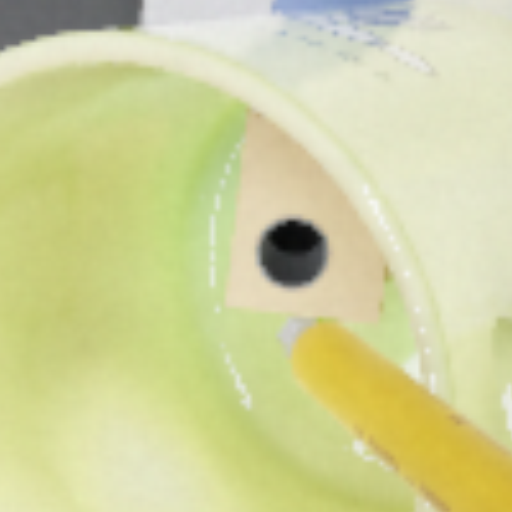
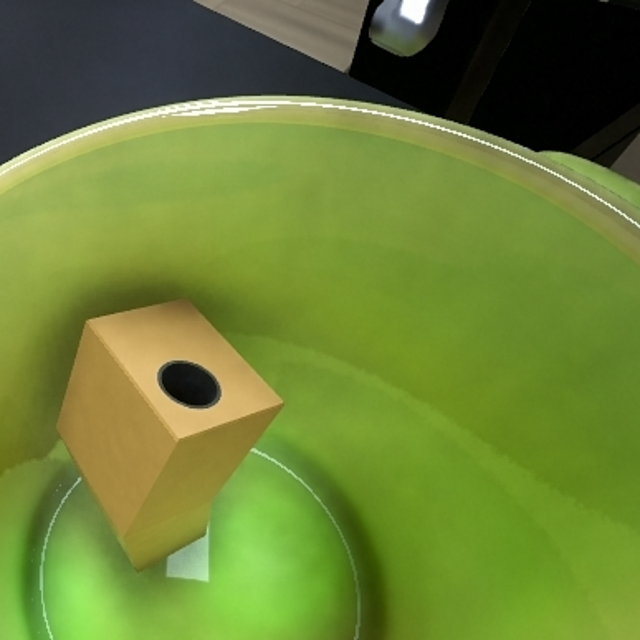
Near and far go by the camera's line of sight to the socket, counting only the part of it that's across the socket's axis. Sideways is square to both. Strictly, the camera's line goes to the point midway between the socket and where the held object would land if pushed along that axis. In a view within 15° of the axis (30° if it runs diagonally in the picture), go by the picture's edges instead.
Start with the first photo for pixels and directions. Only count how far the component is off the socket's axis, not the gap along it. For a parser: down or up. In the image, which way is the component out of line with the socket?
down
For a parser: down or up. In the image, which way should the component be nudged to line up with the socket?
up
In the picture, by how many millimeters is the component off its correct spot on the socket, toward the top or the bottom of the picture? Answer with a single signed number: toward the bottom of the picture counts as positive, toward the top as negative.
+1.2 mm
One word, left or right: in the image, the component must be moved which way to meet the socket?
left
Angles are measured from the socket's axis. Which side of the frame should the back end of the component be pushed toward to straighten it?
Left
